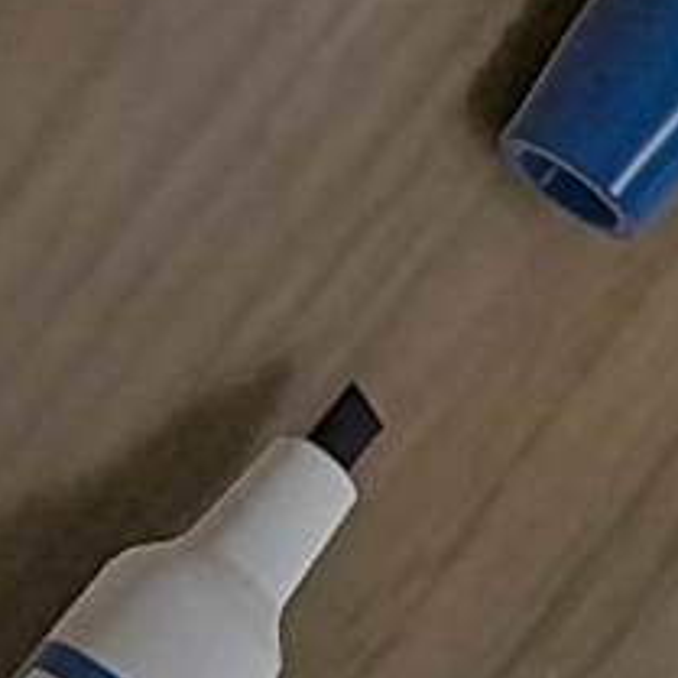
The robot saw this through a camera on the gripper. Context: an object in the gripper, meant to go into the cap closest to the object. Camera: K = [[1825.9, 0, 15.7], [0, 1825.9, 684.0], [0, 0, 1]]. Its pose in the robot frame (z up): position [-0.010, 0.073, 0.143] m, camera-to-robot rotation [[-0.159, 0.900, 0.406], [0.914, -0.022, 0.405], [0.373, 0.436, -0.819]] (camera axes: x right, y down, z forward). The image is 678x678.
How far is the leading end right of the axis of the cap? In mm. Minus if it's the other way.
-3.0
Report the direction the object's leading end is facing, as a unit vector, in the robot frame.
[-0.73, 0.65, -0.22]
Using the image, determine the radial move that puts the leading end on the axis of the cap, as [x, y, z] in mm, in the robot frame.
[2.3, 3.7, -0.8]
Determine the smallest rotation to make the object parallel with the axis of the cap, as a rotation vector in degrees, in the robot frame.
[7, 11, 10]
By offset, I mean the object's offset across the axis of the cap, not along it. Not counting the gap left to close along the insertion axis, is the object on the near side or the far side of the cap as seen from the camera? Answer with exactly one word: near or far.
near
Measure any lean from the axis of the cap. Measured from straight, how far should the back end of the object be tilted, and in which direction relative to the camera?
17°, away from the camera
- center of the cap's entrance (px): (567, 190)
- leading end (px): (367, 388)
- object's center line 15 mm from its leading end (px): (266, 515)
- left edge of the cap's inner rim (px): (519, 154)
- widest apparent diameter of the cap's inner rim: 119 px
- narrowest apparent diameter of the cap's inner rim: 30 px
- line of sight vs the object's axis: 68°
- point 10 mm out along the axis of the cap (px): (494, 281)
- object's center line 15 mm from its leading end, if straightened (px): (262, 521)
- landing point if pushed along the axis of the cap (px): (546, 162)
